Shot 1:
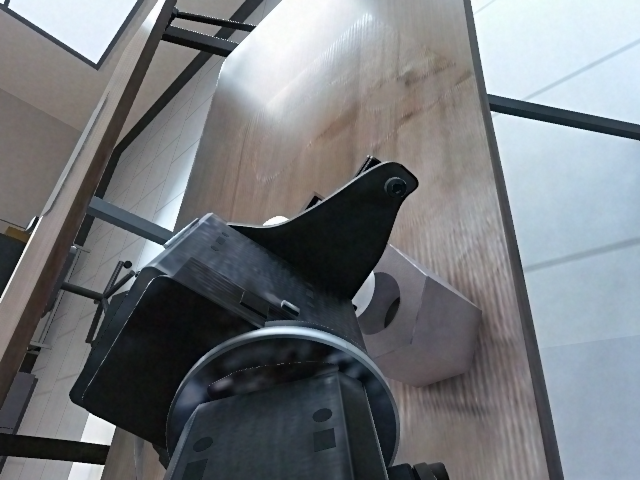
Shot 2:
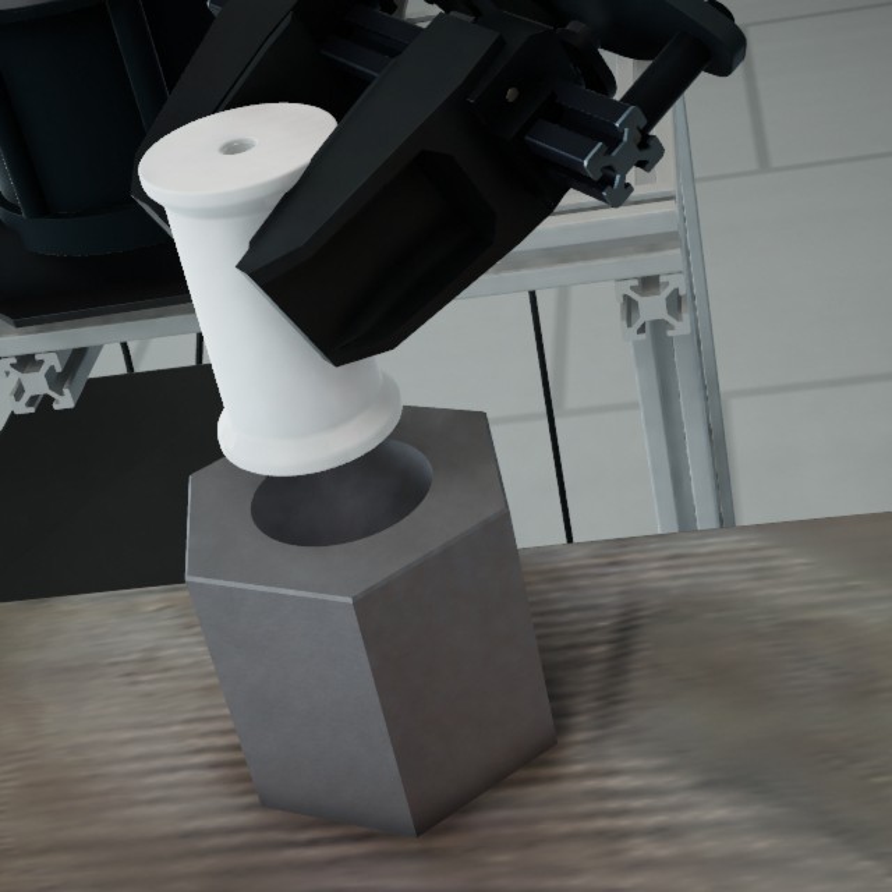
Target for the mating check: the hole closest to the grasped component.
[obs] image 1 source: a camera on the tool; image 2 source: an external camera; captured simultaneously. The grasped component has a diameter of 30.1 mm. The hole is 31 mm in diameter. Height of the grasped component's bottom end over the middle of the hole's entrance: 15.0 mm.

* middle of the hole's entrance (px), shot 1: [373, 302]
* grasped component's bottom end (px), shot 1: [349, 290]
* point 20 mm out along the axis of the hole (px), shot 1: [345, 288]
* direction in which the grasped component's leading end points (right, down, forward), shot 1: [0.71, 0.39, 0.59]
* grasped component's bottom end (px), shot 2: [311, 422]
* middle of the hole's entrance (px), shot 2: [341, 489]
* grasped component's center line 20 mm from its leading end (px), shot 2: [283, 316]
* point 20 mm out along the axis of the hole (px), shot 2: [314, 389]
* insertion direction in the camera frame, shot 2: [0.19, 0.82, 0.53]
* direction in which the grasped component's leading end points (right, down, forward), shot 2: [0.18, 0.82, 0.55]
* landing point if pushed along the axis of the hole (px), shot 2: [331, 497]
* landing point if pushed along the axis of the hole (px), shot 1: [370, 300]

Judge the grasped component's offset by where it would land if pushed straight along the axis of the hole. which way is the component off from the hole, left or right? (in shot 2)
left

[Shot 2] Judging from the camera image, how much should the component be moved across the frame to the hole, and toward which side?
2 mm toward the right

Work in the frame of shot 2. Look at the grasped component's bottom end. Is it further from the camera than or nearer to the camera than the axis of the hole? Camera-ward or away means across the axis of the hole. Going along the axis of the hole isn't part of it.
nearer

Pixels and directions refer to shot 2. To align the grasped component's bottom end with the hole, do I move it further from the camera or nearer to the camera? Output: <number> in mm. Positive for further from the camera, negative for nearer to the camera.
1
